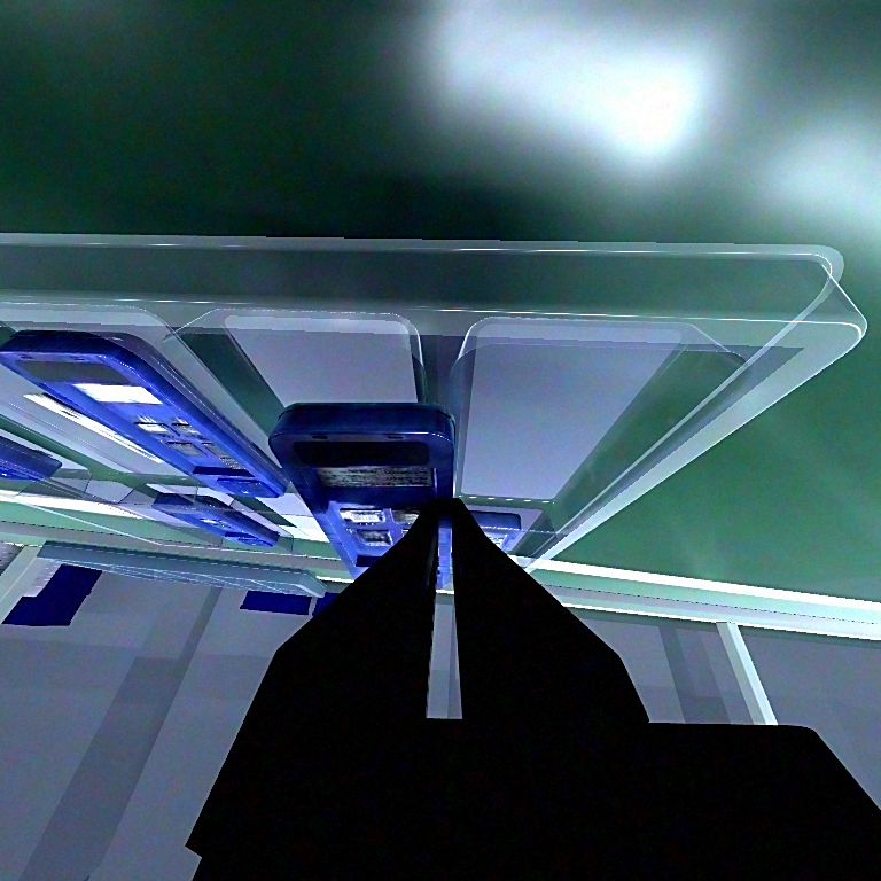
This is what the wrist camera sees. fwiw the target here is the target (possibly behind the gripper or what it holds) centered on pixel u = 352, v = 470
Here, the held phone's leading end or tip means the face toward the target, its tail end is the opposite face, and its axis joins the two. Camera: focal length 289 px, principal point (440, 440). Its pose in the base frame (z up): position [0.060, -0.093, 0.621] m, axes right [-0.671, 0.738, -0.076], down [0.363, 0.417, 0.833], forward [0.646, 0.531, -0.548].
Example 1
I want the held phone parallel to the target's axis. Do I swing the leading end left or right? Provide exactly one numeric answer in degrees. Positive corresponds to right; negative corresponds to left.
+1
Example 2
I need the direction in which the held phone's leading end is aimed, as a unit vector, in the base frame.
[0.18, 0.08, -0.98]
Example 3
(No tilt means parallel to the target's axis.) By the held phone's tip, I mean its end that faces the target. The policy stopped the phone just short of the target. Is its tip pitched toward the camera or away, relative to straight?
Its tip is pitched away from the camera.
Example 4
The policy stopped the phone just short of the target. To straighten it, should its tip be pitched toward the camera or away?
Its tip should be pitched toward the camera.
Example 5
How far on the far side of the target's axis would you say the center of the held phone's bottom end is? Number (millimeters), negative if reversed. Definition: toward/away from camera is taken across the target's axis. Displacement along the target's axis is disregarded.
-7.7
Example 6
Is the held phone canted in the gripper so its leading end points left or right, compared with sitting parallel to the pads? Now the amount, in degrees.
0°
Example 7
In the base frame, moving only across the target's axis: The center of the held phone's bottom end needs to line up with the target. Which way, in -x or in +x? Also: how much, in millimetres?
+x, 18.1 mm
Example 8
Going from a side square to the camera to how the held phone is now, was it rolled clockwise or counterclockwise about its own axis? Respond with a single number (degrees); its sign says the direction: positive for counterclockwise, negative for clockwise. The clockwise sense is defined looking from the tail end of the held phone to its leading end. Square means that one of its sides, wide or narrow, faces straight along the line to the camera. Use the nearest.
+10
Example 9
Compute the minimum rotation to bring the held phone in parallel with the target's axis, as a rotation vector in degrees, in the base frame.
[-5, 11, 0]
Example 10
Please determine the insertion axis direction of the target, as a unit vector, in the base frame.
[0.00, 0.00, -1.00]
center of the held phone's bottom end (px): (397, 510)
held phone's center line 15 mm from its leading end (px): (393, 541)
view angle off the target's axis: 65°
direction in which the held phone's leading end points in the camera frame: [0.01, -0.72, 0.70]
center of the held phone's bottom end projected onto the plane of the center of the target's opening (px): (403, 473)
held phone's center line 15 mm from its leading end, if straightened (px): (392, 544)
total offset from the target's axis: 26.3 mm
